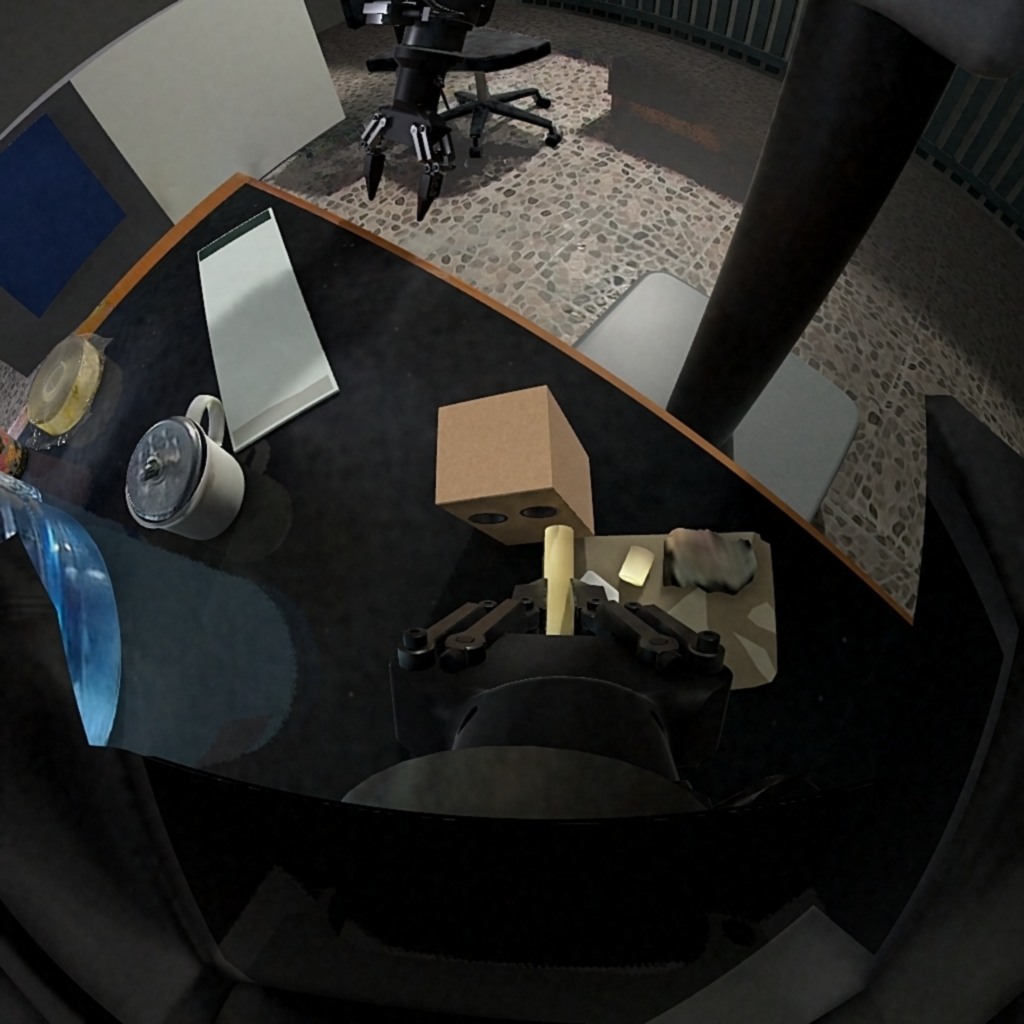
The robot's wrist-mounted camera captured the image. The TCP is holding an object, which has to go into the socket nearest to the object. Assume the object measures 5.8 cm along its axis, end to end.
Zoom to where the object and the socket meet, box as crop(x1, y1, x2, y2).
crop(480, 500, 630, 650)
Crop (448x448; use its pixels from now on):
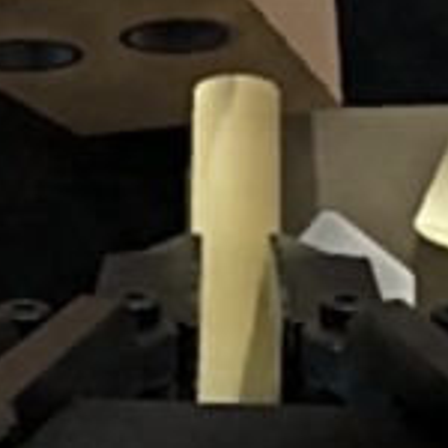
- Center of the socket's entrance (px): [180, 36]
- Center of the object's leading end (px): [236, 90]
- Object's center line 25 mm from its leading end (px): [235, 236]
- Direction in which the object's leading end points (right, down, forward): [0.04, -0.91, 0.40]
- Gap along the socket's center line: 9.6 mm
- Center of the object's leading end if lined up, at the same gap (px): [182, 92]
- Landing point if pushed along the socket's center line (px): [233, 35]
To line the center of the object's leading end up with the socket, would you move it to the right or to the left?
Left
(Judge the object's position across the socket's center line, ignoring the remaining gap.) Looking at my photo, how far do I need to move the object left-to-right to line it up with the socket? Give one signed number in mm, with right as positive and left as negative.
-8.9 mm
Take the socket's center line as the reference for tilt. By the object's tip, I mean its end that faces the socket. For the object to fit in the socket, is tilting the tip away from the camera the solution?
No
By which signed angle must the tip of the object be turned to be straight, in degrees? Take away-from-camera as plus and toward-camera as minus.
-7°
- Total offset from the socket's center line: 8.9 mm
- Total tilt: 8 deg
